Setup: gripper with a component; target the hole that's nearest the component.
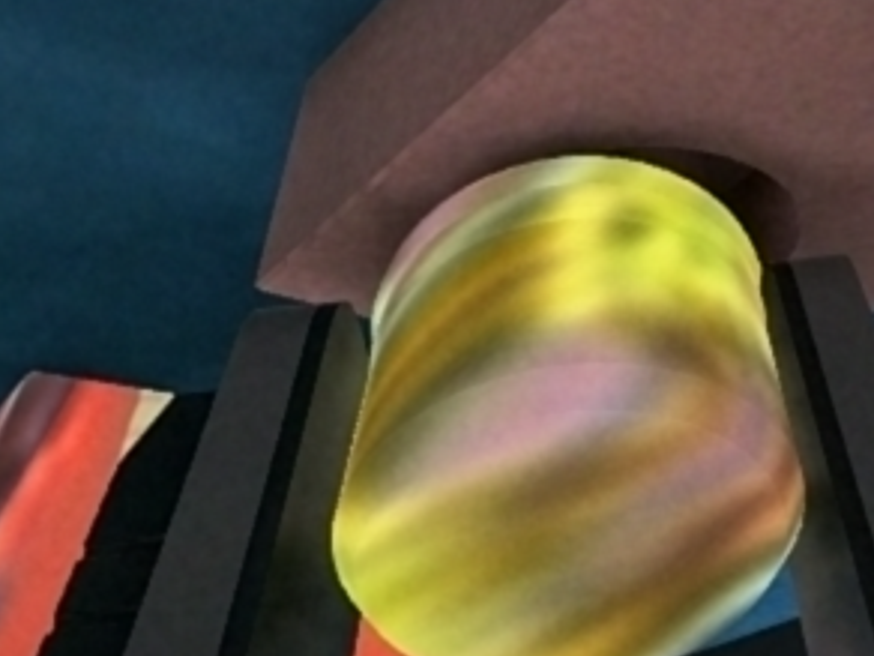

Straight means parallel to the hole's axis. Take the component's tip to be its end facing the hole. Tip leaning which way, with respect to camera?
Away from the camera.
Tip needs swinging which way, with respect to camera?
Toward the camera.
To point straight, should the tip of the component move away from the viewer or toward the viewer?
toward
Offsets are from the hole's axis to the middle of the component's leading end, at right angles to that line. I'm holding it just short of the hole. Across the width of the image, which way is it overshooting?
To the left.
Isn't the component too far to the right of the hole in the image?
No
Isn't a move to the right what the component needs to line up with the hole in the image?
Yes
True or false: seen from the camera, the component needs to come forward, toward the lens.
False
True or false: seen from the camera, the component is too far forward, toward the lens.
True
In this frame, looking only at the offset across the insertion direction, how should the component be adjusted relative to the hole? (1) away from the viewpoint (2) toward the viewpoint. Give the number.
1
